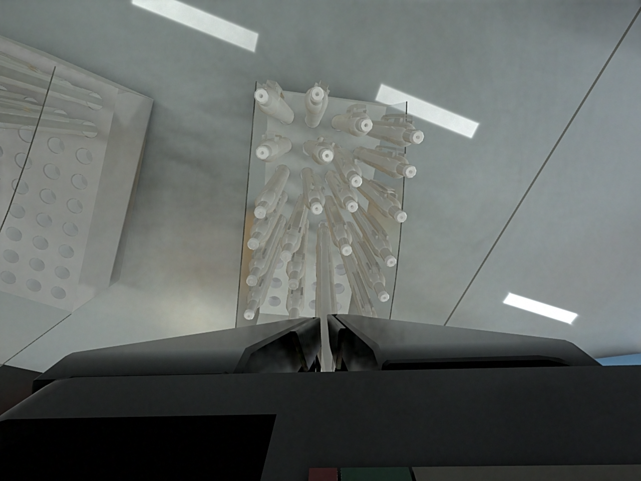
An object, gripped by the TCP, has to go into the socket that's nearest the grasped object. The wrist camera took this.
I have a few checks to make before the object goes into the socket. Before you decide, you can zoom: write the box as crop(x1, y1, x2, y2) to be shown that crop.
crop(270, 170, 370, 270)
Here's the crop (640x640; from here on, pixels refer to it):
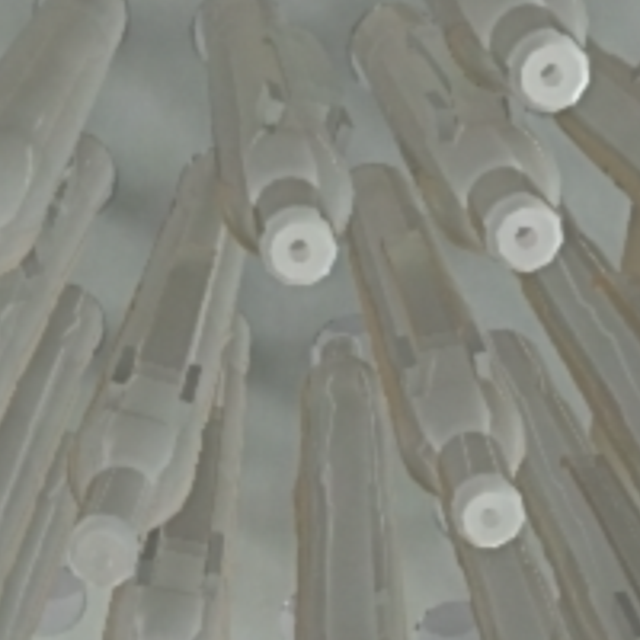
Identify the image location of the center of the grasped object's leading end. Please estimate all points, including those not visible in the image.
(341, 349)
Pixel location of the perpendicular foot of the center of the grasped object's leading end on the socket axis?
(355, 363)
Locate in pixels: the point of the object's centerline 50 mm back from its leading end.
(348, 536)
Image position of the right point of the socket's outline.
(395, 352)
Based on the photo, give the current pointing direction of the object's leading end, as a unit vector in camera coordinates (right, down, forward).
[0.00, -0.39, 0.92]
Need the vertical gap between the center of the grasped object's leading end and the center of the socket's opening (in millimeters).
2.3 mm
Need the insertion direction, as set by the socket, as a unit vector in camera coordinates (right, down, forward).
[-0.02, -0.39, 0.92]
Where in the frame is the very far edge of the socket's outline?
(358, 394)
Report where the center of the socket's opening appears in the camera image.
(354, 356)
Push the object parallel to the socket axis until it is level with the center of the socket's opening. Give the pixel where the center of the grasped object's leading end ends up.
(341, 342)
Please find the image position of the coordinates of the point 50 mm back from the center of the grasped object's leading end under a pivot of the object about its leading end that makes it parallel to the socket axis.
(357, 536)
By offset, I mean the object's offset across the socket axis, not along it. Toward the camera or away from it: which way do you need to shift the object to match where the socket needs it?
Away
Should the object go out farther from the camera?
Yes
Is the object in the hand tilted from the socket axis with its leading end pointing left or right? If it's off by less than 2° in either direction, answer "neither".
neither
